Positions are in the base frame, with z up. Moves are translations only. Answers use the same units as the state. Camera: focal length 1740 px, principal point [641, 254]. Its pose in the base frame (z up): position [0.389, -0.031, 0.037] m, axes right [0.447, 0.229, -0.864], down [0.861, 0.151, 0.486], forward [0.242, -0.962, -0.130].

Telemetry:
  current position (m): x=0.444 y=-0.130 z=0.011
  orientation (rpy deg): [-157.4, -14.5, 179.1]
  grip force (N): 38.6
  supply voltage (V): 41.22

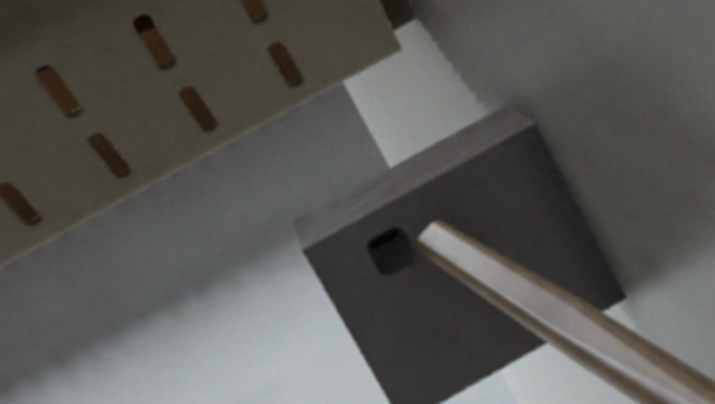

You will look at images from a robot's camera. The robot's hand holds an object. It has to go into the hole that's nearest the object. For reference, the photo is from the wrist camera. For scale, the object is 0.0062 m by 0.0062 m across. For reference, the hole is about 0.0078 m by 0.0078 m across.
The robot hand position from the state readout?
x=0.444 y=-0.130 z=0.011

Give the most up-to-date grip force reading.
38.6 N
